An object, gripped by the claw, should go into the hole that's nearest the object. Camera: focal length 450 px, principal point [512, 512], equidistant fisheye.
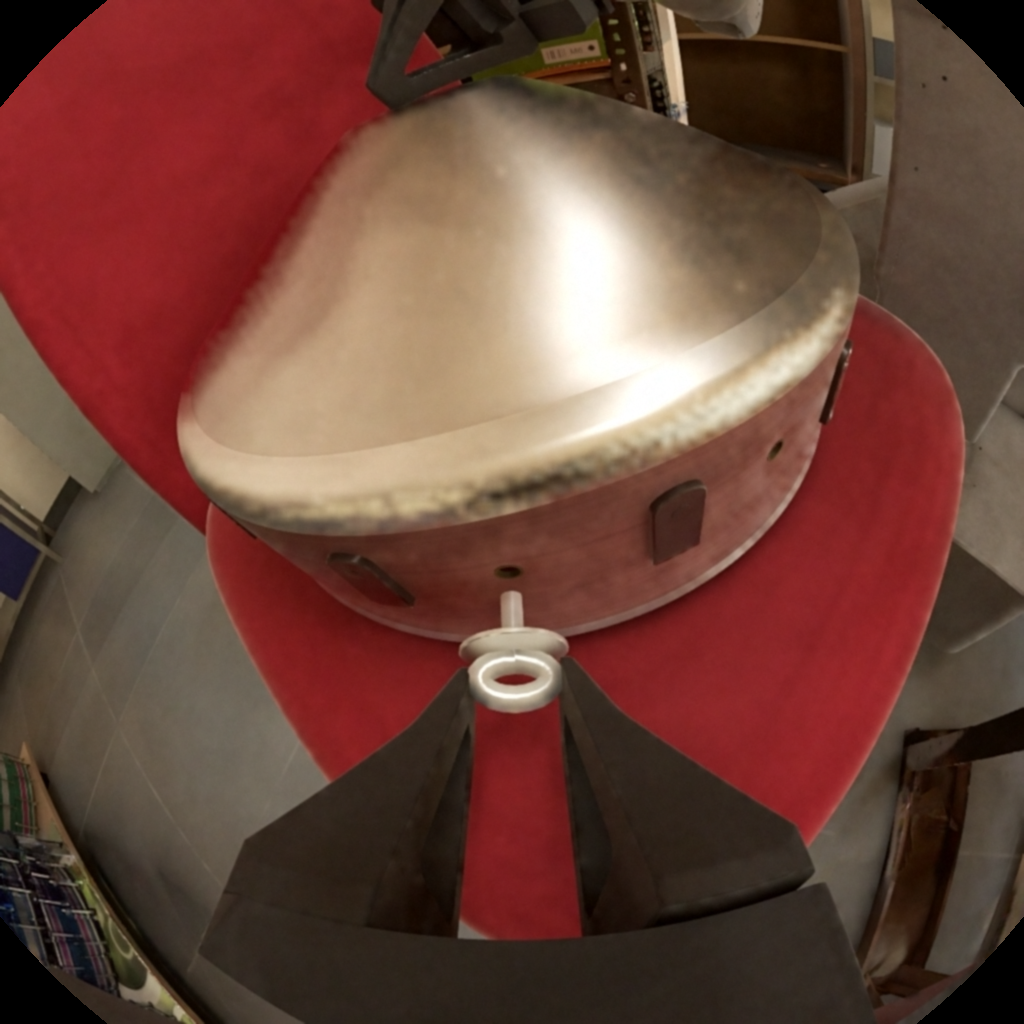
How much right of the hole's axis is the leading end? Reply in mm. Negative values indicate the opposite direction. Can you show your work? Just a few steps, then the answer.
Leading end at [511, 596], hole at [508, 572]
Gap along the axis ≈ 5.6 mm
Pushed straight in, it lands at [509, 577]
Its miss has a component of 0.9 px right
Scale that way ≈ 3.72 px/mm
Offset = 0.9 / 3.72 = 0.2 mm
Final answer: 0.2
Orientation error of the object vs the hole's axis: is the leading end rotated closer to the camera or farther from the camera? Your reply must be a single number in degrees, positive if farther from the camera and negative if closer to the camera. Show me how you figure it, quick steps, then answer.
Leading end at [511, 596]
30 mm back along its center line: [516, 705]
If it were straight, that would be at [518, 707]
The difference has a component of 1.8 px closer to the camera
At about 0.62 px/mm, that's 1.8 / 0.62 = 2.9 mm
Its rear end leans asin(2.9 / 30) = 6° that way, so its leading end points farther from the camera
Final answer: 6
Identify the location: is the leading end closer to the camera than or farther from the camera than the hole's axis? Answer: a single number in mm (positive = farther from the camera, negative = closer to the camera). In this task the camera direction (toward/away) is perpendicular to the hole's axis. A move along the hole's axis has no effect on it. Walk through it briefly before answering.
Leading end at [511, 596], hole at [508, 572]
Gap along the axis ≈ 5.6 mm
Pushed straight in, it lands at [509, 577]
Its miss has a component of 4.6 px farther from the camera
Scale that way ≈ 1.6 px/mm
Offset = 4.6 / 1.6 = 2.9 mm
Final answer: 2.9
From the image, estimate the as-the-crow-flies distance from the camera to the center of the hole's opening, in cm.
12.0 cm
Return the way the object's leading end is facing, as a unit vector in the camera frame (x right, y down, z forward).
[-0.04, -0.77, 0.63]
